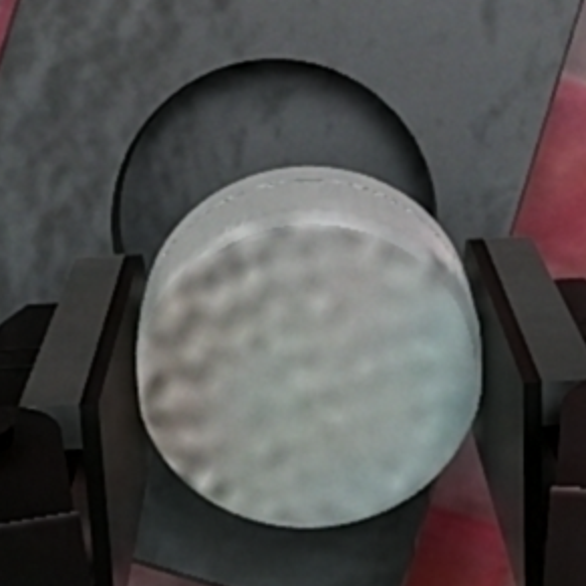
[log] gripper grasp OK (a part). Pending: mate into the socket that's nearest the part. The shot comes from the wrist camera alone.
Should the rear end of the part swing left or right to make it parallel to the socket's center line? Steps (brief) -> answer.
Leading end at (307, 320)
10 mm back along its center line: (309, 363)
If it were straight, that would be at (306, 336)
The difference has a component of 2.7 px right
At about 9.8 px/mm, that's 2.7 / 9.8 = 0.3 mm
Its rear end leans asin(0.3 / 10) = 2° that way, so its leading end points left
Answer: left

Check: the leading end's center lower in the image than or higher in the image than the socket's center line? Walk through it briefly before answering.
Leading end at (307, 320), socket at (274, 221)
Gap along the axis ≈ 20.1 mm
Pushed straight in, it lands at (309, 292)
Its miss has a component of 71.3 px down in the image
Scale that way ≈ 8.18 px/mm
Offset = 71.3 / 8.18 = 8.7 mm
Answer: lower

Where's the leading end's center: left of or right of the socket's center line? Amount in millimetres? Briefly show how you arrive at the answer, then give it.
Leading end at (307, 320), socket at (274, 221)
Gap along the axis ≈ 20.1 mm
Pushed straight in, it lands at (309, 292)
Its miss has a component of 35.1 px right
Scale that way ≈ 8.17 px/mm
Offset = 35.1 / 8.17 = 4.3 mm
Answer: right, 4.3 mm

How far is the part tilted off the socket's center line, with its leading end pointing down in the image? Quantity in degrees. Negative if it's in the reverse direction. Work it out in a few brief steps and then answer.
Leading end at (307, 320)
10 mm back along its center line: (309, 363)
If it were straight, that would be at (306, 336)
The difference has a component of 27.2 px down in the image
At about 9.82 px/mm, that's 27.2 / 9.82 = 2.8 mm
Its rear end leans asin(2.8 / 10) = 16° that way, so its leading end points up in the image
Answer: -16

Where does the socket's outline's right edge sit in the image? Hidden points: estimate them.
(437, 221)

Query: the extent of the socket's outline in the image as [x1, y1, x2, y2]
[110, 58, 437, 385]

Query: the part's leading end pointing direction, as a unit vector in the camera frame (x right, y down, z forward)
[-0.04, -0.27, 0.96]

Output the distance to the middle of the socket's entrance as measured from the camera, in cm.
18.2 cm

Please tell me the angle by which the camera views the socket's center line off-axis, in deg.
6 degrees

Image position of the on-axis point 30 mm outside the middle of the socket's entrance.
(264, 251)

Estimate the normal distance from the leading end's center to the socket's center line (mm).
9.7 mm
